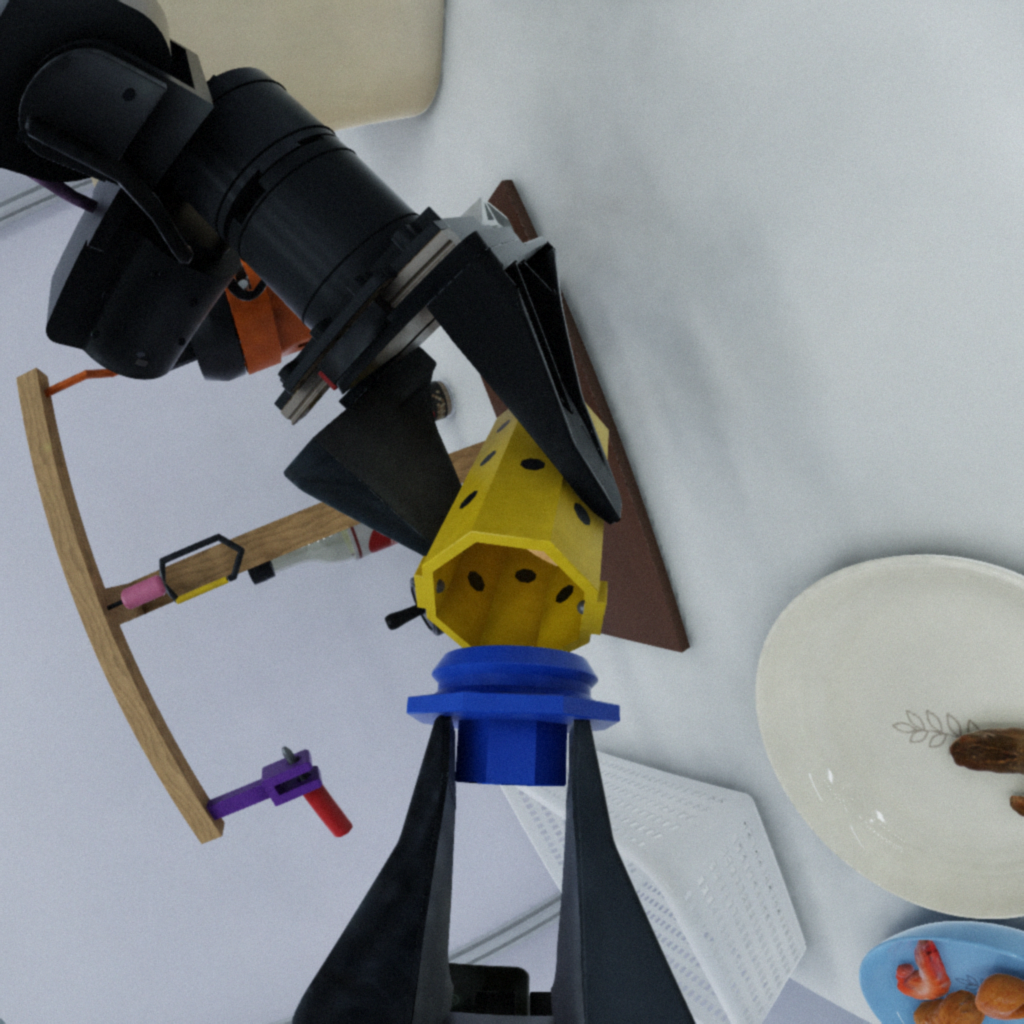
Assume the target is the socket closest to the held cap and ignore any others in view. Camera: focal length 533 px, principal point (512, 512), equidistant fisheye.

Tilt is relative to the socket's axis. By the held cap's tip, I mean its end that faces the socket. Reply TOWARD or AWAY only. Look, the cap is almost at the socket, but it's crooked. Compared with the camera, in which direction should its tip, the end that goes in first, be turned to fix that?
AWAY
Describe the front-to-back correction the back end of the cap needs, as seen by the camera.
Leaning toward the camera
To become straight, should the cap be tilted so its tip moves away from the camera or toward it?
It should be tilted so its tip moves away from the camera.
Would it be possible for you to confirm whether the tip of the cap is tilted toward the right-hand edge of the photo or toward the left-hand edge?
It is tilted toward the left-hand edge.
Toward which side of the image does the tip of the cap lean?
Left
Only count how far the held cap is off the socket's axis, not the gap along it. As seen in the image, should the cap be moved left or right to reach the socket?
Left
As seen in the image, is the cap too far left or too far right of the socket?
Too far right
